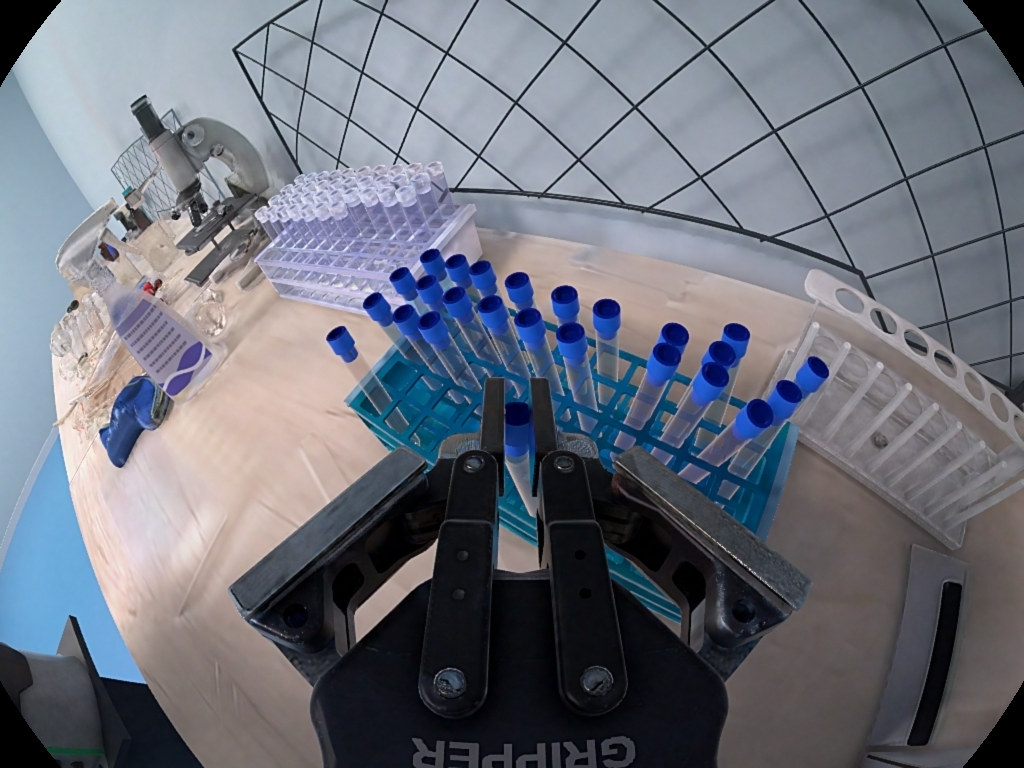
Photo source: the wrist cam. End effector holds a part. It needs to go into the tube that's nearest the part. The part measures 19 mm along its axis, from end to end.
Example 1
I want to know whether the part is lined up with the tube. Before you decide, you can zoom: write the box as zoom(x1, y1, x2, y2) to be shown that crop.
zoom(460, 390, 560, 490)
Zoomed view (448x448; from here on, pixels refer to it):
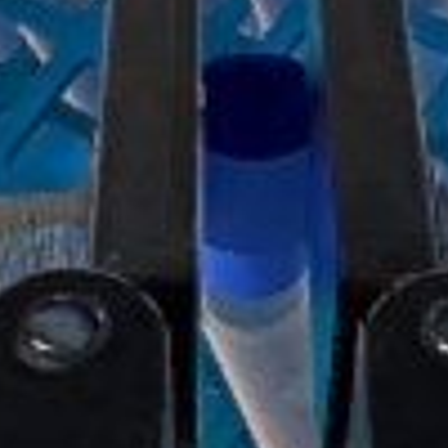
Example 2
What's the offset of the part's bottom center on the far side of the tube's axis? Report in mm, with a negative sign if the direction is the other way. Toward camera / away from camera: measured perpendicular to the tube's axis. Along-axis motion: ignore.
-0.5
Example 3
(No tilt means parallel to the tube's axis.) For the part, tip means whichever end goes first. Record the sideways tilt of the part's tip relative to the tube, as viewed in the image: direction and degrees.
Left, 14°
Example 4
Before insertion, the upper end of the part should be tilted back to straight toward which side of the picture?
Left
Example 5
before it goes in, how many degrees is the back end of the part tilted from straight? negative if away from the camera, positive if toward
-14°
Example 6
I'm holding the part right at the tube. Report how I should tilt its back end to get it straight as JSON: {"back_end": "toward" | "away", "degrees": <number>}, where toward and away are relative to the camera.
{"back_end": "toward", "degrees": 14}
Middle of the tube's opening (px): (253, 279)
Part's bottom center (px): (252, 263)
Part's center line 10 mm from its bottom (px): (252, 182)
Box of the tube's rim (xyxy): [198, 230, 308, 330]
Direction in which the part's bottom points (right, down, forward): [0.00, 0.79, 0.61]
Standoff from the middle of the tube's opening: 3.9 mm
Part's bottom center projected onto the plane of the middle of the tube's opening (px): (259, 282)
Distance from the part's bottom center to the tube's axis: 0.6 mm
